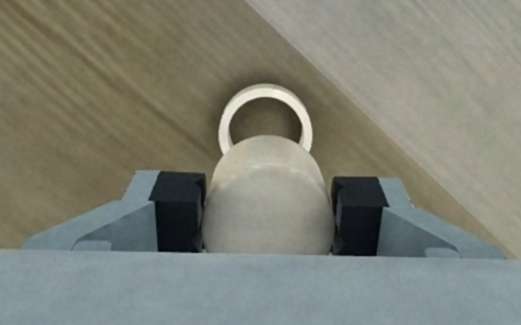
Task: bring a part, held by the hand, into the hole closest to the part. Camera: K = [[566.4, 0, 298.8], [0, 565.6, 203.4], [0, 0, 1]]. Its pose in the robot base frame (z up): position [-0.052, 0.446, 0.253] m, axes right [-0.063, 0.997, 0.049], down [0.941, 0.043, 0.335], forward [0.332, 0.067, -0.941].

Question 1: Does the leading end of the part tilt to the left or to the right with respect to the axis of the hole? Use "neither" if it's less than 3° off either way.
neither

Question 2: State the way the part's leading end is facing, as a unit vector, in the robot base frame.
[0.00, -0.01, -1.00]

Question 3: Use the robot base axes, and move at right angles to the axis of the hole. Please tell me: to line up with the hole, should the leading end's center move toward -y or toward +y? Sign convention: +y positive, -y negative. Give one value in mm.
-0.9

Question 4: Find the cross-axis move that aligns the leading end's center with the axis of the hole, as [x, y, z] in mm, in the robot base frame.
[7.7, -0.9, 0.0]

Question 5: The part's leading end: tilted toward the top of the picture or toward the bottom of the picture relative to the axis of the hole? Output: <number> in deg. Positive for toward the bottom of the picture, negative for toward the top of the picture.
0.0

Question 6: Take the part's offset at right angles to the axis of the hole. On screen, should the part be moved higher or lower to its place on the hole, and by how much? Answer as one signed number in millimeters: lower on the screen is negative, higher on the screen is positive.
-7.6 mm

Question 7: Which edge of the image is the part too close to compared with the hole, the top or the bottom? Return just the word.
top

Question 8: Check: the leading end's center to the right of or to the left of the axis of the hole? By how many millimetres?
Right, 1.4 mm

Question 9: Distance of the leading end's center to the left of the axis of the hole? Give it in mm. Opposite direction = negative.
-1.4
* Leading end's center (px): (267, 188)
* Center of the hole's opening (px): (265, 135)
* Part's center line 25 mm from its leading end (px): (268, 223)
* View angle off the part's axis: 18.0°
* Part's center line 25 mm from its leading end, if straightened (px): (267, 223)
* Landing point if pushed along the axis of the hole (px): (268, 118)
